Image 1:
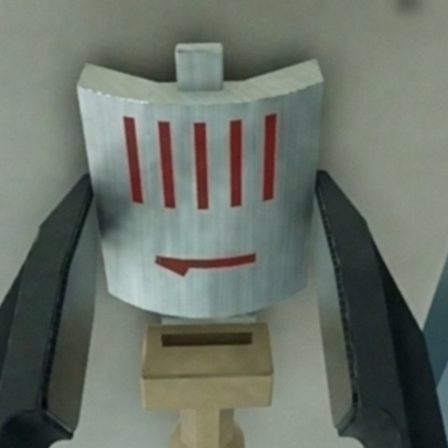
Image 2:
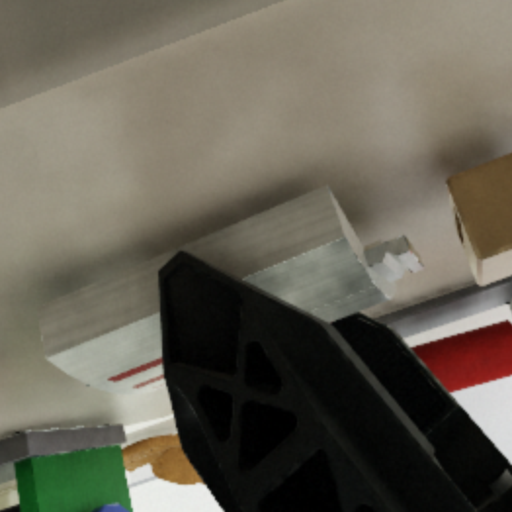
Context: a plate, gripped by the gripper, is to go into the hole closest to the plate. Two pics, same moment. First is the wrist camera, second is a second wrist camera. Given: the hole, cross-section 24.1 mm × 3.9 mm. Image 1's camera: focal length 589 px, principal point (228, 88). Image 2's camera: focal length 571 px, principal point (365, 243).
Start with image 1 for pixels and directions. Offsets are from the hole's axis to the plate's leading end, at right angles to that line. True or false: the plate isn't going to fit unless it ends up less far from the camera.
False
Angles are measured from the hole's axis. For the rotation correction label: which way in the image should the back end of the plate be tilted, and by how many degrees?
Right, 2°
